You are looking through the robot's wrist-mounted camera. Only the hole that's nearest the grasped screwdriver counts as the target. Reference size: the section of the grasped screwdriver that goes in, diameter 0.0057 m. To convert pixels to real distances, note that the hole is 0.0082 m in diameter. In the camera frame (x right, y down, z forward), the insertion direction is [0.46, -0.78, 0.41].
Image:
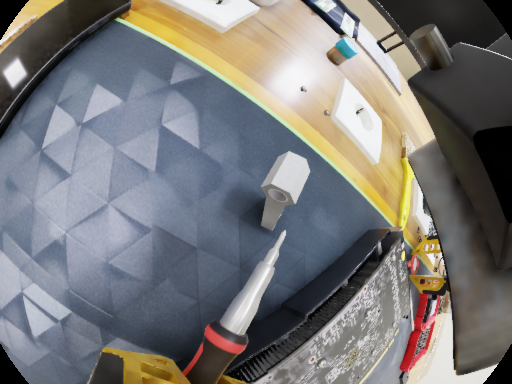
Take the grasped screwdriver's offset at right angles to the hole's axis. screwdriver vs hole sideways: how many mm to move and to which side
9.1 mm, left
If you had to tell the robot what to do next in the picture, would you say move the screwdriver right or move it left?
I'd say move it left.
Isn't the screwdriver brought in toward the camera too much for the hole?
Yes
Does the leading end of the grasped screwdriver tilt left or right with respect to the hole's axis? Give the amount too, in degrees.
1° right
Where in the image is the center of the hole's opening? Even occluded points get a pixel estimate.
[277, 195]
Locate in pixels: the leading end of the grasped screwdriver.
[285, 230]
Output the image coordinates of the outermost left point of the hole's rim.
[269, 191]
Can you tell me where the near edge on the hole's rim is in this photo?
[279, 191]
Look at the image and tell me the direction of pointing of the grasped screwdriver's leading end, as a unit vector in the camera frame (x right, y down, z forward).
[0.47, -0.78, 0.41]
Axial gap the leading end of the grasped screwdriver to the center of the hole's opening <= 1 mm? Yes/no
no
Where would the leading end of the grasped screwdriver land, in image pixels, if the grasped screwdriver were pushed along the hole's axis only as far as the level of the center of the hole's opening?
[298, 202]
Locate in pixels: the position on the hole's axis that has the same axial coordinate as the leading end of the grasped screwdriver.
[263, 221]
